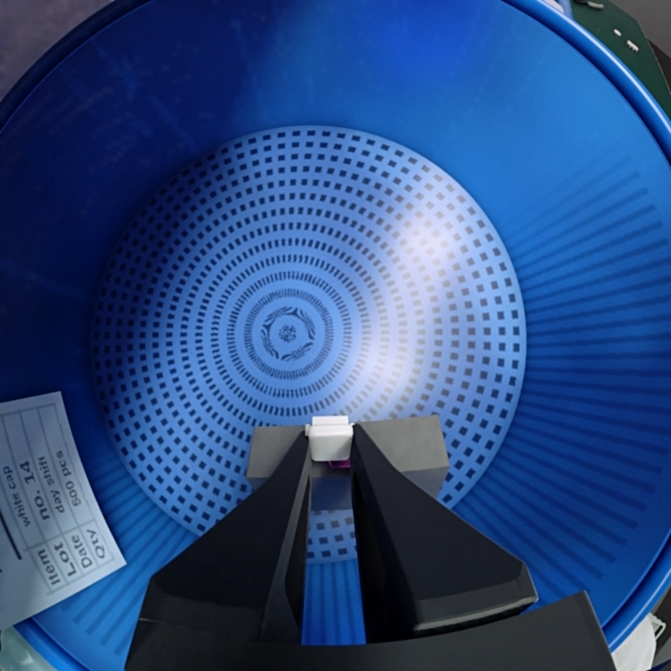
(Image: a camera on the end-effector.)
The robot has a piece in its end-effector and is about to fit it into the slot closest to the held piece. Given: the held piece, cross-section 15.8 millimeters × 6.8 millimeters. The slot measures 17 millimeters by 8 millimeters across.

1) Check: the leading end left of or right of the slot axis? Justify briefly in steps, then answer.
Leading end at (330, 452), slot at (350, 457)
Gap along the axis ≈ 4.9 mm
Pushed straight in, it lands at (331, 459)
Its miss has a component of 18.3 px left
Scale that way ≈ 2.66 px/mm
Offset = 18.3 / 2.66 = 6.9 mm
So: Left
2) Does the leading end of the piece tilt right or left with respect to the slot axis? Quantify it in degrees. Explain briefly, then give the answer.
Leading end at (330, 452)
20 mm back along its center line: (330, 430)
If it were straight, that would be at (322, 422)
The difference has a component of 6.0 px right
At about 3.17 px/mm, that's 6.0 / 3.17 = 1.9 mm
Its tail end leans asin(1.9 / 20) = 5° that way, so its leading end points left
So: Left, 5°
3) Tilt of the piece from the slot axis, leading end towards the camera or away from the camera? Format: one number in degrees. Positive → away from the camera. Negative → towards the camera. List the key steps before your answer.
Leading end at (330, 452)
20 mm back along its center line: (330, 430)
If it were straight, that would be at (322, 422)
The difference has a component of 8.1 px towards the camera
At about 2.59 px/mm, that's 8.1 / 2.59 = 3.1 mm
Its tail end leans asin(3.1 / 20) = 9° that way, so its leading end points away from the camera
So: 9
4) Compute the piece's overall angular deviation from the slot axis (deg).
11°
